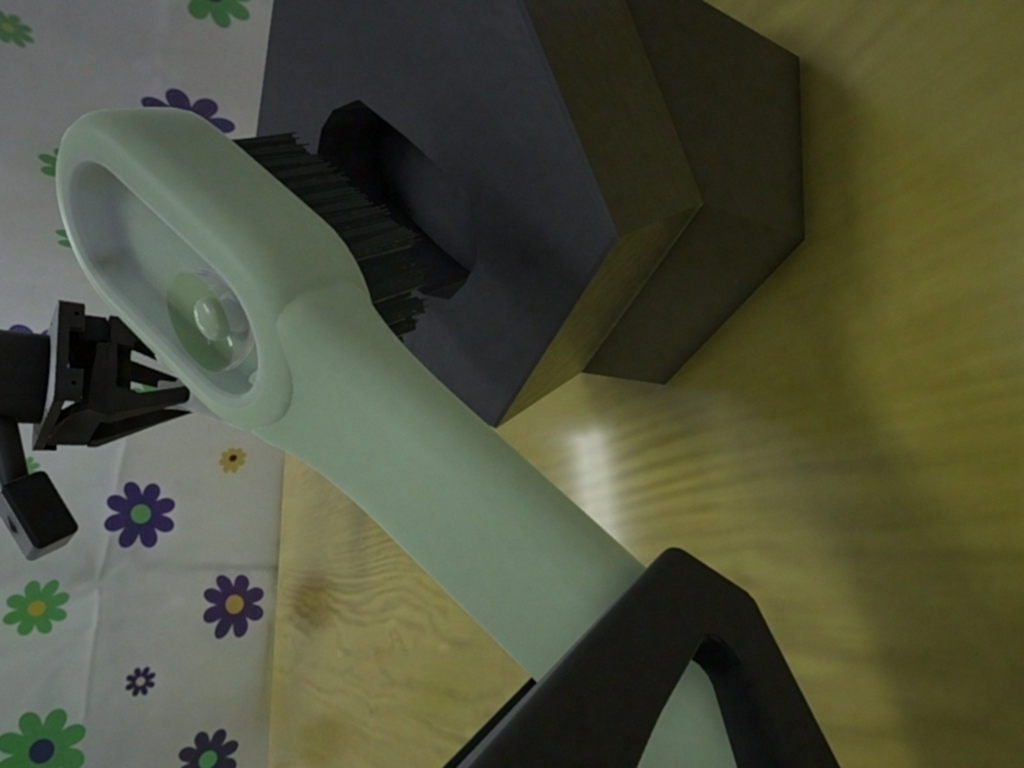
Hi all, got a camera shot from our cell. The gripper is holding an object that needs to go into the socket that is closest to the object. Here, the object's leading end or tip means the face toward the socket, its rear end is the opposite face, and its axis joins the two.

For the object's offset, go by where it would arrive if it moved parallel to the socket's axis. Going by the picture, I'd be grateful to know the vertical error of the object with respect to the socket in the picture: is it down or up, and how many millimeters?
Down, 6 mm
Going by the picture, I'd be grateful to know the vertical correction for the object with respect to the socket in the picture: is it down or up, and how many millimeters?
Up, 6 mm
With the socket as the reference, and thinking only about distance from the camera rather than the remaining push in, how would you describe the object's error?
Closer to the camera than the target
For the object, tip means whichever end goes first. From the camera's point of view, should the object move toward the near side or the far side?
Toward the far side.
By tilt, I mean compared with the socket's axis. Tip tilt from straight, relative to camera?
5° away from the camera.
